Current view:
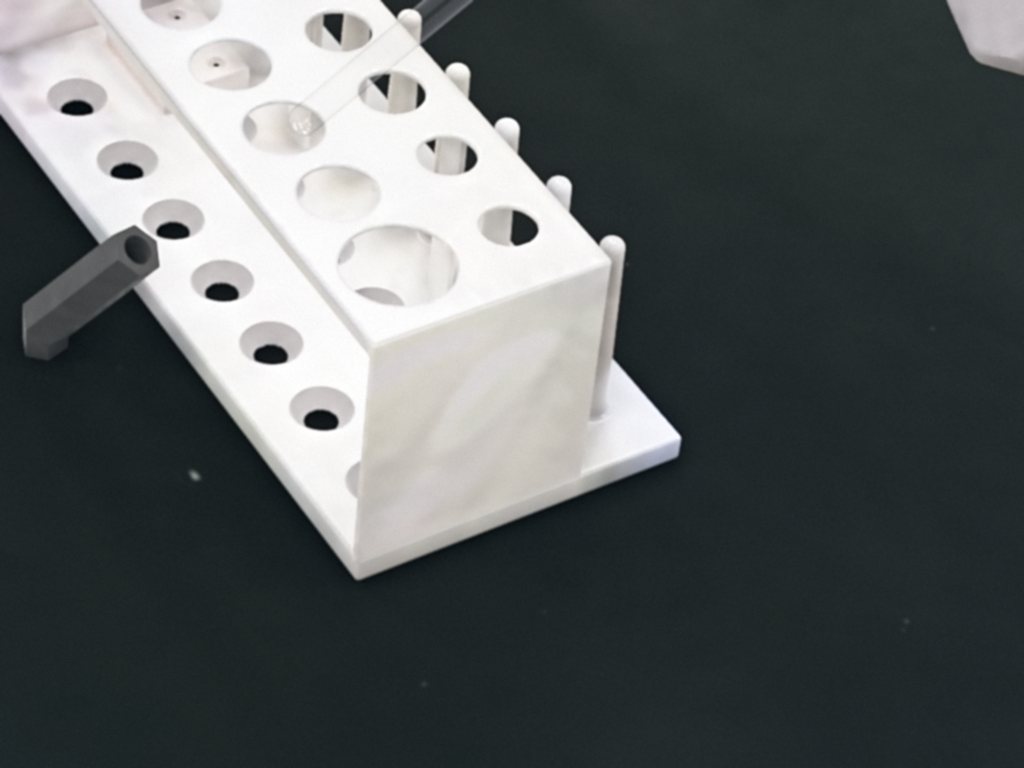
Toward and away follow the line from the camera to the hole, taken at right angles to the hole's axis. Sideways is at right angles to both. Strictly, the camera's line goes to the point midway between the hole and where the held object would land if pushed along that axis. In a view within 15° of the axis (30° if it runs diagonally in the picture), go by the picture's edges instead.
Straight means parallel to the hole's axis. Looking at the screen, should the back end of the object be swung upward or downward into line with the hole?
downward
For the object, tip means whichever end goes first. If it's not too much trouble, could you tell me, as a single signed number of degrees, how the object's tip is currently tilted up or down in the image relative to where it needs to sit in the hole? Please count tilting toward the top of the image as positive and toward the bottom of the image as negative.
-2°
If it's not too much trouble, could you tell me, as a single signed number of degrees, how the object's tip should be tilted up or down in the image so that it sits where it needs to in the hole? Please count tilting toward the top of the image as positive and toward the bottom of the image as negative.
+2°
